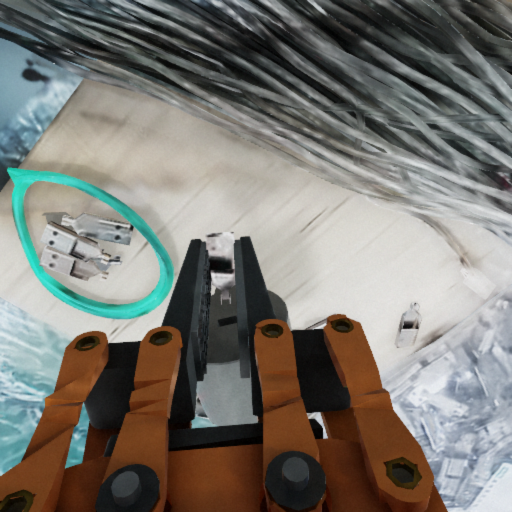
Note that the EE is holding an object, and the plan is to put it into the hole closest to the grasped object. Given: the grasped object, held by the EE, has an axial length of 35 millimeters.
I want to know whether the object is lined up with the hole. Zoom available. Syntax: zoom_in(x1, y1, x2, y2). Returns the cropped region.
zoom_in(140, 220, 280, 360)
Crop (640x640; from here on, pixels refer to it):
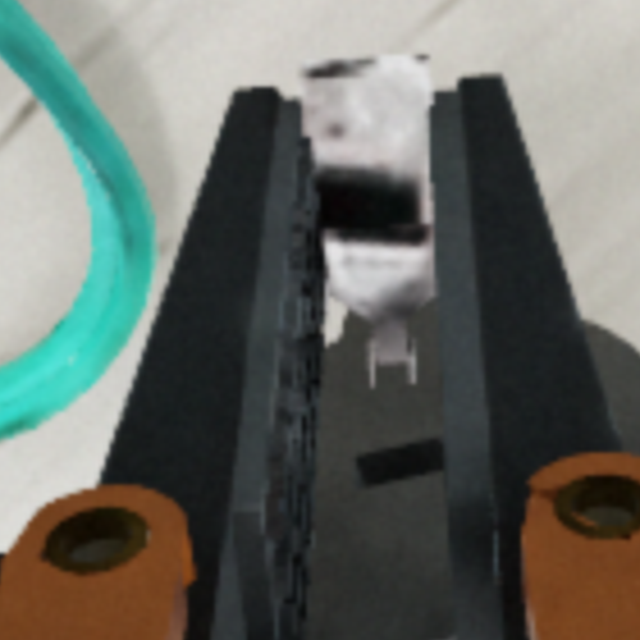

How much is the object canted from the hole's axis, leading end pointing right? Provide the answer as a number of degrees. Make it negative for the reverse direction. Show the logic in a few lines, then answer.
Leading end at x=392, y=373
30 mm back along its center line: x=369, y=115
If it were straight, that would be at x=311, y=123
The difference has a component of 57.0 px right
At about 10.63 px/mm, that's 57.0 / 10.63 = 5.4 mm
Its rear end leans asin(5.4 / 30) = 10° that way, so its leading end points left
=> -10

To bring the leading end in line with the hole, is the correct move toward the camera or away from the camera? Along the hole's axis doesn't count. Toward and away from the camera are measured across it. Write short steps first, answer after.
Leading end at x=392, y=373, hole at x=414, y=459
Gap along the axis ≈ 9.8 mm
Pushed straight in, it lands at x=416, y=446
Its miss has a component of 11.3 px away from the camera
Scale that way ≈ 5.78 px/mm
Offset = 11.3 / 5.78 = 2.0 mm
=> toward
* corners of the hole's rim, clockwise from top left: x=353, y=456, x=474, y=428, x=477, y=462, x=352, y=490
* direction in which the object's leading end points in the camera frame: [0.04, 0.87, 0.49]
